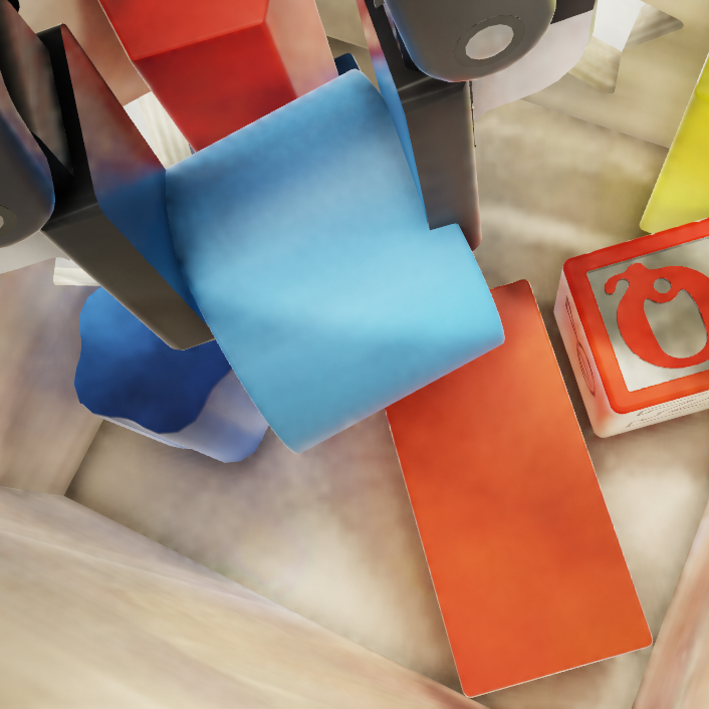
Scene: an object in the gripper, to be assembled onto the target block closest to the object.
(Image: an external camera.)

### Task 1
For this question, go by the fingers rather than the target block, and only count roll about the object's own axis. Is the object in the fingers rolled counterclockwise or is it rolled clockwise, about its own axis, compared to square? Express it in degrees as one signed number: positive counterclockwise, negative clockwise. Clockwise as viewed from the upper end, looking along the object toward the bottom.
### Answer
+11

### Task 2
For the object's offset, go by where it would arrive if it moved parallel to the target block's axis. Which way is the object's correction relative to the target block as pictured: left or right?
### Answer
Right

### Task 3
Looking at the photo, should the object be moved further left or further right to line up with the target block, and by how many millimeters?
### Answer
Further right, 21.6 mm

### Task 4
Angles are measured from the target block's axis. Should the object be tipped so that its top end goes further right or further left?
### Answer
left

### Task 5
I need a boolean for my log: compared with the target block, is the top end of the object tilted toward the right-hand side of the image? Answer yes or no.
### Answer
yes

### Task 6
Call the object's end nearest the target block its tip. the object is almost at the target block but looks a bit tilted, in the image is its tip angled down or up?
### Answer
its tip is angled up.

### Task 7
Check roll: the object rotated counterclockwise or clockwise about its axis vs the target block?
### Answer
Counterclockwise

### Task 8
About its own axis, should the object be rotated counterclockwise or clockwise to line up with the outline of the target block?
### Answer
Clockwise

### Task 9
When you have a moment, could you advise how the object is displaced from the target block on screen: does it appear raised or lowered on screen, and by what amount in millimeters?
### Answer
Raised, 24.9 mm

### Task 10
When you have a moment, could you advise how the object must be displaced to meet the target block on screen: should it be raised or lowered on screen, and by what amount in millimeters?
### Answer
Lowered, 24.9 mm
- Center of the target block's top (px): [498, 475]
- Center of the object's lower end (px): [327, 261]
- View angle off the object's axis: 19°
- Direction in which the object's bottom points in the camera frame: [0.10, 0.22, 0.97]
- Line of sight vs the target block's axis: 6°

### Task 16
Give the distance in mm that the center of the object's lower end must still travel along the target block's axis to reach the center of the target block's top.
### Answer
Unclear when looking along the axis: probably 26 to 42 mm. A side view would settle it.
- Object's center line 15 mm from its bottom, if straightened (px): [302, 217]
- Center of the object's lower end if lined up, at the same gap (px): [497, 444]
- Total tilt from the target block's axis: 4°
